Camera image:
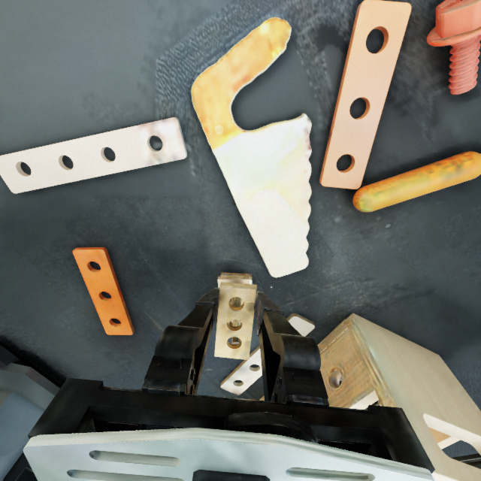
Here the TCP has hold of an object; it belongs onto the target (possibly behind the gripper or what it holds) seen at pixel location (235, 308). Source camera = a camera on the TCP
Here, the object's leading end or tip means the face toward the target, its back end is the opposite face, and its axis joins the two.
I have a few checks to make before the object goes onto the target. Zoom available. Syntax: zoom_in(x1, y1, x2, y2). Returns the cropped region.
zoom_in(140, 220, 320, 400)
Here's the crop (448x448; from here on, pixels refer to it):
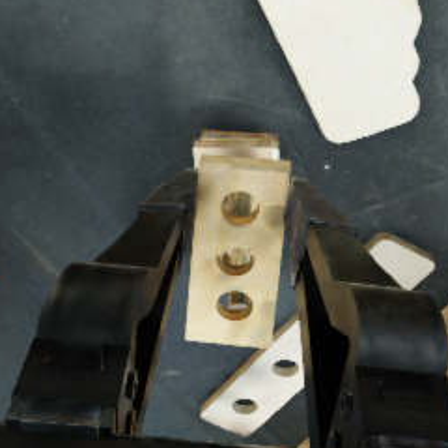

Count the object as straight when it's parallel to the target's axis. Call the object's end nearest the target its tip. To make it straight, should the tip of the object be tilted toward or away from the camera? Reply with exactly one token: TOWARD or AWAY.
TOWARD

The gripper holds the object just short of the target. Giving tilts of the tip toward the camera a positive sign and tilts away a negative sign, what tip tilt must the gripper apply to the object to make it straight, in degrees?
+8°

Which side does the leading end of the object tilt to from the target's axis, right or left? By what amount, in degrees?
0°

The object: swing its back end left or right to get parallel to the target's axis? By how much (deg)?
0°

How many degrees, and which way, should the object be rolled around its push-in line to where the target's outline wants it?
6° counterclockwise.

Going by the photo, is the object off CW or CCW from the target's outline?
It's off 6° CW.

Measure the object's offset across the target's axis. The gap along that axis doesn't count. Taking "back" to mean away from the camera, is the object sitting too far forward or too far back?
too far forward

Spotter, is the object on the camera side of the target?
Yes

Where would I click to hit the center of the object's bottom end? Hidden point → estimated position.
[235, 250]

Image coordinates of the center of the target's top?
[236, 220]

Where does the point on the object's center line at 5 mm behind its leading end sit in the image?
[234, 260]

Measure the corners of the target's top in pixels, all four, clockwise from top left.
[191, 147], [273, 147], [276, 284], [204, 284]

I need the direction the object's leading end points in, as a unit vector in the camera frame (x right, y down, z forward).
[0.02, -0.34, 0.94]

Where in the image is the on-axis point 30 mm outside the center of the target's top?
[232, 283]

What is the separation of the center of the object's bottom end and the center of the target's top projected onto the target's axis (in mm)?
29

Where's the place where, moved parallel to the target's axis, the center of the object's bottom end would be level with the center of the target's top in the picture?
[239, 192]

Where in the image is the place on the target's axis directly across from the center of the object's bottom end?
[232, 280]
